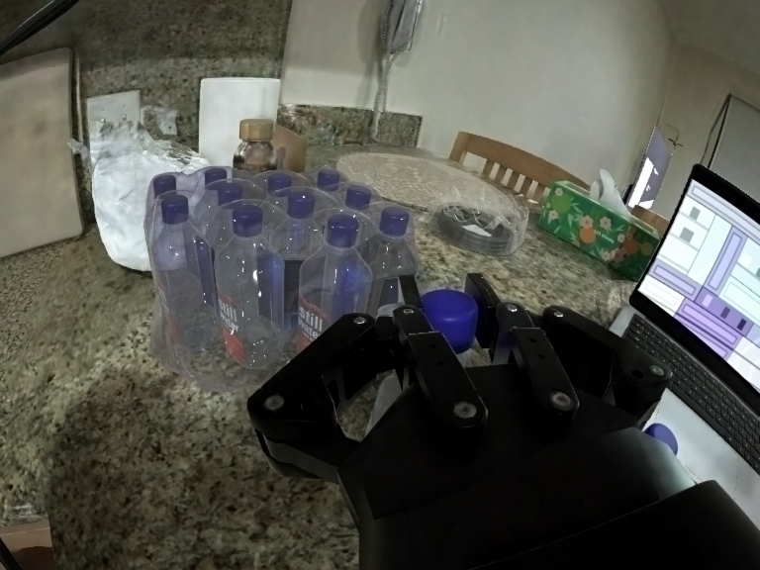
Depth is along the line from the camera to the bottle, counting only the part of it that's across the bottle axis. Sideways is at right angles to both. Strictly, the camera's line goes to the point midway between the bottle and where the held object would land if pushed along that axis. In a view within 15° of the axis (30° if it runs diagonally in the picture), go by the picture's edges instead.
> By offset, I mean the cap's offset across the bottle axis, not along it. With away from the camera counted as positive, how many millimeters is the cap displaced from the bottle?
-8.1 mm
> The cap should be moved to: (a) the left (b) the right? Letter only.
b
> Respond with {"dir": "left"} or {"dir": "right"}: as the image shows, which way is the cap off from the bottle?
{"dir": "left"}
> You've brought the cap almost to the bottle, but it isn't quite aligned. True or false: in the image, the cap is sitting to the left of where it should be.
True
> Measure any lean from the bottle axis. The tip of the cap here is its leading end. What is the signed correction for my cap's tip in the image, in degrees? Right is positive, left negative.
-15°
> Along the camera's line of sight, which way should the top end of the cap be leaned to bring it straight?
Toward the camera
